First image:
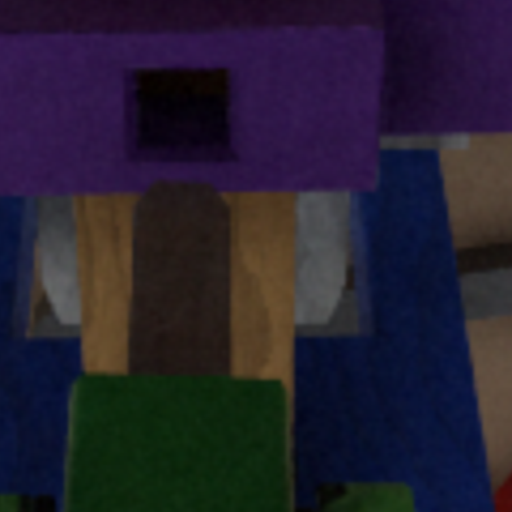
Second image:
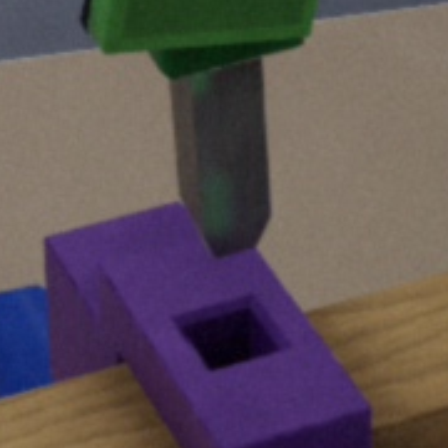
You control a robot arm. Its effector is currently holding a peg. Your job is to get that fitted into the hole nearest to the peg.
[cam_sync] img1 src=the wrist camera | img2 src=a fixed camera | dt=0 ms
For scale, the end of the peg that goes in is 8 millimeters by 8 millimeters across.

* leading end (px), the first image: (181, 202)
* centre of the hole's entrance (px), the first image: (182, 114)
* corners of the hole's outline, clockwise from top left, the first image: (128, 71), (233, 70), (234, 155), (132, 157)
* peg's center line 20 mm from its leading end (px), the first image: (178, 364)
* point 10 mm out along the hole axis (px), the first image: (181, 179)
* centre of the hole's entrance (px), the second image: (230, 332)
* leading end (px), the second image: (227, 241)
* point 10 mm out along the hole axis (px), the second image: (230, 262)
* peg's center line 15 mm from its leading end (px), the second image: (219, 131)
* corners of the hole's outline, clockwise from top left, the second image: (176, 319), (251, 297), (286, 345), (209, 368)
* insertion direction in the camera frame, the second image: [-0.01, 0.82, 0.57]
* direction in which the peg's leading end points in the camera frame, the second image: [0.04, 0.82, 0.58]
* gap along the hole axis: 13 mm
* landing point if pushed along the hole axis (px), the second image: (228, 333)
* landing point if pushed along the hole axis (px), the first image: (182, 116)

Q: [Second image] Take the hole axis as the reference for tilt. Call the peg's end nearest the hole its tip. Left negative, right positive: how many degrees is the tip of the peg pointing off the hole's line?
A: 3°

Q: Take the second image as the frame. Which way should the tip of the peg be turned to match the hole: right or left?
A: Left

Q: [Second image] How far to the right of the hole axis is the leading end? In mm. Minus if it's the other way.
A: 0

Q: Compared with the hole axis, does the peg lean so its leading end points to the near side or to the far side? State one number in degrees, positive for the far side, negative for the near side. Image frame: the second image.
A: 1

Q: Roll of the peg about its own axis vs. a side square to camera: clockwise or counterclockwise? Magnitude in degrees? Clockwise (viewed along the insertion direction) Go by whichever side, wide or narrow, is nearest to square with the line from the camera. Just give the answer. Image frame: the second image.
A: 18° counterclockwise
